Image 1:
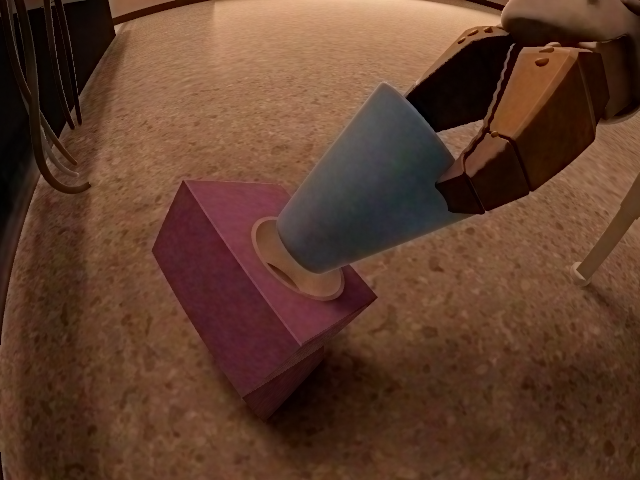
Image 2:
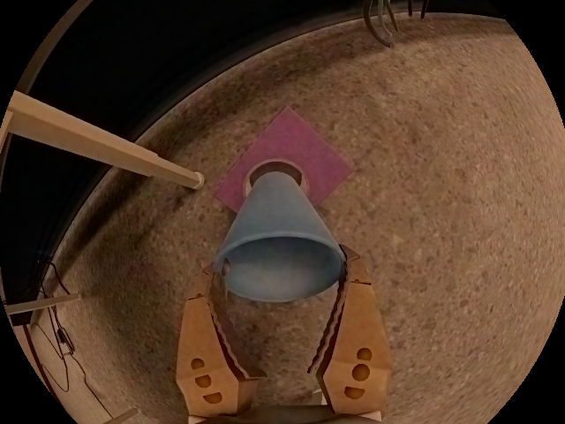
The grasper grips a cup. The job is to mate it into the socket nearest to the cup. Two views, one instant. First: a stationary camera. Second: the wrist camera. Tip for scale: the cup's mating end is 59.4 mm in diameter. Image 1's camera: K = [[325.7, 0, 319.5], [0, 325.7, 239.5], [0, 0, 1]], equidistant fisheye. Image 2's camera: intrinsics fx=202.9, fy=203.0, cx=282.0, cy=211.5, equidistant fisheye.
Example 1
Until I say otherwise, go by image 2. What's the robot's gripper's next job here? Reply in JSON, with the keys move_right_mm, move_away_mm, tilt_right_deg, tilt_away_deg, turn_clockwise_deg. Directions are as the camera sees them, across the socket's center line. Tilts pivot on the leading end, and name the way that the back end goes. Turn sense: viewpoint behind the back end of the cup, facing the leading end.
{"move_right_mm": 0.8, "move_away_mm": 4.6, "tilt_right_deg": 0, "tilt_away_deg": -13, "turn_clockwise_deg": 0}
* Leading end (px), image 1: (300, 245)
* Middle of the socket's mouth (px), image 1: (300, 255)
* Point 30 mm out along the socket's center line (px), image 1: (330, 219)
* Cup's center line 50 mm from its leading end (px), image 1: (369, 192)
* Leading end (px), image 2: (275, 189)
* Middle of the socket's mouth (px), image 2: (276, 191)
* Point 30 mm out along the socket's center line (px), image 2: (277, 205)
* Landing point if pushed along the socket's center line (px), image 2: (275, 187)
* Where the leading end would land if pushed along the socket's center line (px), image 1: (294, 252)

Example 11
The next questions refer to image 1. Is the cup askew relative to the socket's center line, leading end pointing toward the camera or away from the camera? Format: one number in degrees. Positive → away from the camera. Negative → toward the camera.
-5

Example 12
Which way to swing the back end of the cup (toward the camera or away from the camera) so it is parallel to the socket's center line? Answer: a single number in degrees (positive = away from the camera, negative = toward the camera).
-5
